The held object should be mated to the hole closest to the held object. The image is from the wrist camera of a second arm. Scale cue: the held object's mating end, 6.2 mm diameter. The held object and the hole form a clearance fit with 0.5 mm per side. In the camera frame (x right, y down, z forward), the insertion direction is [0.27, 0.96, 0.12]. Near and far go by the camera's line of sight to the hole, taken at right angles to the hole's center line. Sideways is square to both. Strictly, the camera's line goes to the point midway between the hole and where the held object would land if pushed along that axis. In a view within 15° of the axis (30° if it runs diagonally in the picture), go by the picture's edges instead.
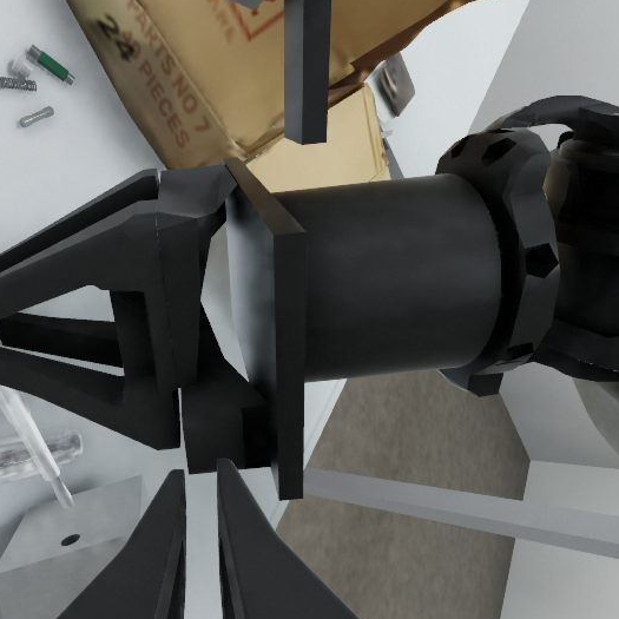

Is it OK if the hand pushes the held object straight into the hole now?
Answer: No. Swing the held object's tail end 8.3° to the right and 18.1° away from the viewer, pivoting on its leading end. Move the held object 3 mm to the left and 6 mm toward the viewer. Then push it straight in.
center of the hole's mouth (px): (70, 540)
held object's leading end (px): (69, 506)
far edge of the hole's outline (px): (69, 536)
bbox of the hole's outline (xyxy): [60, 534, 80, 546]
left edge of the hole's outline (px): (60, 544)
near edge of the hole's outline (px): (71, 544)
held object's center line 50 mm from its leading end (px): (12, 403)
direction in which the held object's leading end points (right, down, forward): [0.27, 0.85, 0.45]
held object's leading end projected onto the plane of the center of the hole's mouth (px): (77, 530)
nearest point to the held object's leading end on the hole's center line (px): (62, 516)
